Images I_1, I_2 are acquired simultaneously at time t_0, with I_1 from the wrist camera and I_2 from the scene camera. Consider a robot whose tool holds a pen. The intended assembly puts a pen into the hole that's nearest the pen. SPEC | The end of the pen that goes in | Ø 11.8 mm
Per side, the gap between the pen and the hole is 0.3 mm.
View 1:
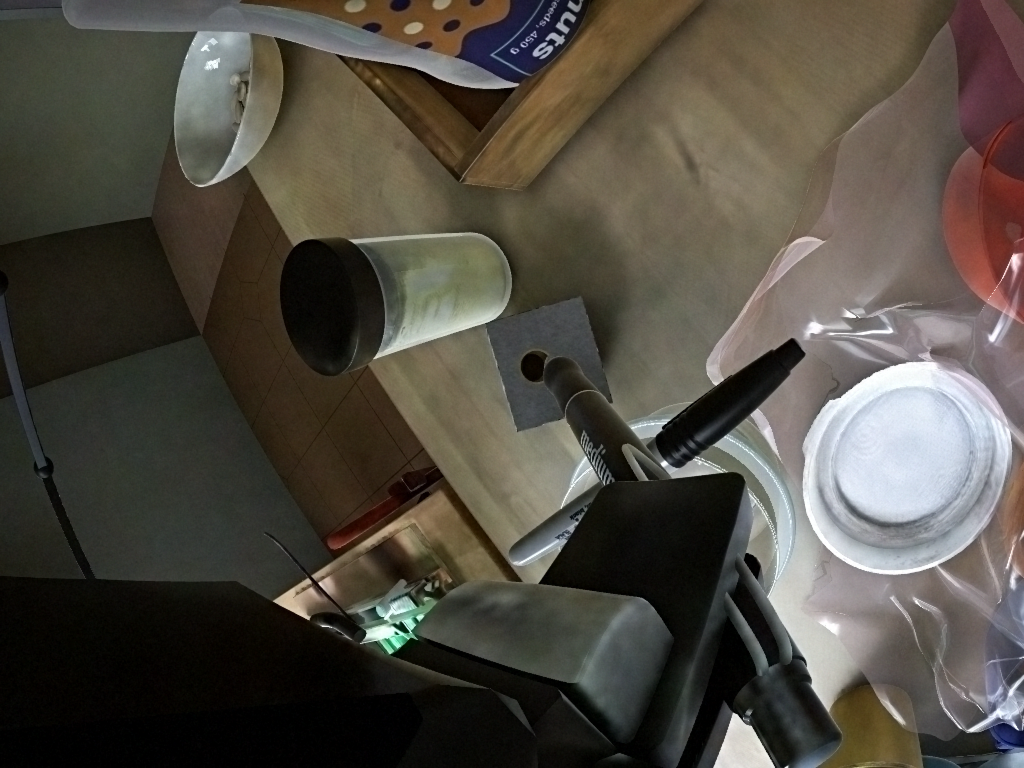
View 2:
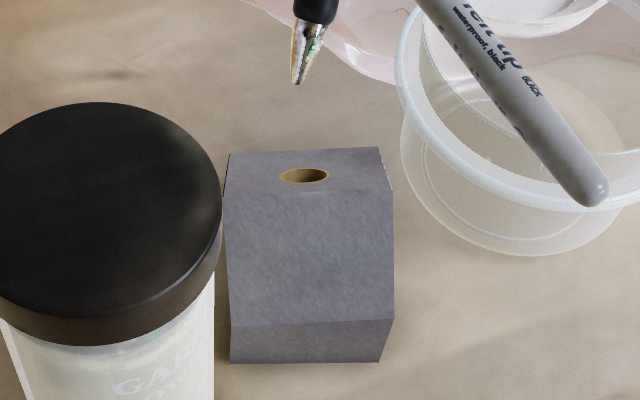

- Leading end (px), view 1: (550, 359)
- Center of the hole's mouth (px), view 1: (536, 366)
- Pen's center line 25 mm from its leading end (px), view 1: (564, 379)
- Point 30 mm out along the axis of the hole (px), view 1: (544, 364)
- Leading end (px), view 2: (295, 83)
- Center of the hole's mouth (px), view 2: (304, 175)
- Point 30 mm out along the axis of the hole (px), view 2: (299, 69)
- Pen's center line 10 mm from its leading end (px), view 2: (304, 48)
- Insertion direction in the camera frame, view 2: [0.04, 0.94, 0.33]
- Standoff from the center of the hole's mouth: 25.4 mm
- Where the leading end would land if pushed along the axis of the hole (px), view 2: (299, 172)
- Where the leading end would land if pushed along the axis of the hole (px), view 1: (542, 361)
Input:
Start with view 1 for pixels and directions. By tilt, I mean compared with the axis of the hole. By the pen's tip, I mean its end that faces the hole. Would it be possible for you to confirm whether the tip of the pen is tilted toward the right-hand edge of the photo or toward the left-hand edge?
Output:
It is tilted toward the left-hand edge.
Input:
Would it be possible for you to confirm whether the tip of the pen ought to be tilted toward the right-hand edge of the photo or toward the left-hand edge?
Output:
It ought to be tilted toward the right-hand edge.
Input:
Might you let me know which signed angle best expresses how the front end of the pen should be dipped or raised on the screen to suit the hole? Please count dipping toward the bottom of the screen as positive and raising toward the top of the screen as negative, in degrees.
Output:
+16°
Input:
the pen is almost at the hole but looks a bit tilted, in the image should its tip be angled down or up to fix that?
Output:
its tip should be angled down.
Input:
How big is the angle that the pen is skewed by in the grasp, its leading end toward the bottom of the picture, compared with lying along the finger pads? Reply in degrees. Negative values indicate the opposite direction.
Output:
-1
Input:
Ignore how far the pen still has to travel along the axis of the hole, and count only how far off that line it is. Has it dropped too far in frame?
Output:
No
